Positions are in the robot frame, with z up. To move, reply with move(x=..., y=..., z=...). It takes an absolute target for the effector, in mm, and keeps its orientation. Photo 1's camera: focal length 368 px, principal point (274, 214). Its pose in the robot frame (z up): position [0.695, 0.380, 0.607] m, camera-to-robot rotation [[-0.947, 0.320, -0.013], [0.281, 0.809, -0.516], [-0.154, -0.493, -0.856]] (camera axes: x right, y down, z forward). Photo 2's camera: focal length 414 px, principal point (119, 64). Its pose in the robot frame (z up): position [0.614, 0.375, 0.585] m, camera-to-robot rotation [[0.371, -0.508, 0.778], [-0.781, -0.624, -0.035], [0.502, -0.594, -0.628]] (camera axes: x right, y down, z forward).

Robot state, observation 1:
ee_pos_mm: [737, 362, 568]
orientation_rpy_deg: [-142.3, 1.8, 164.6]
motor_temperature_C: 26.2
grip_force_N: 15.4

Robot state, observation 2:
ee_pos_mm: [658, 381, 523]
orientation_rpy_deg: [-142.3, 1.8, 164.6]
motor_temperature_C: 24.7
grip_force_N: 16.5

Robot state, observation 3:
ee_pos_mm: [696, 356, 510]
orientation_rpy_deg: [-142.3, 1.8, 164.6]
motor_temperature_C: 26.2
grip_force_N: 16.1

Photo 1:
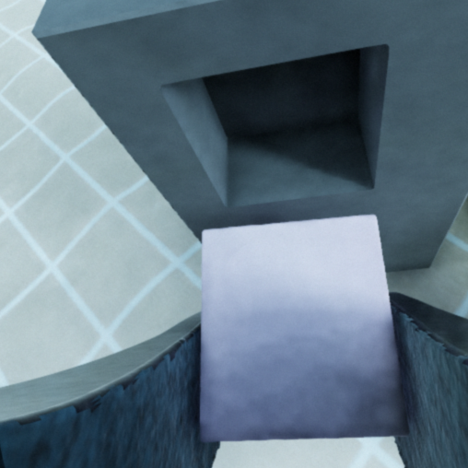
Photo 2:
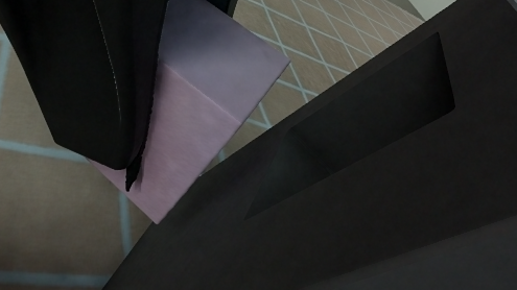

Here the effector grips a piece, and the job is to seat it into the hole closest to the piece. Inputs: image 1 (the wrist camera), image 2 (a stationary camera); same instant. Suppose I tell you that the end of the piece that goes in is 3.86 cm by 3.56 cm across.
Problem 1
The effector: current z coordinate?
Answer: 510 mm

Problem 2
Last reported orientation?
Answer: [-142.3, 1.8, 164.6]
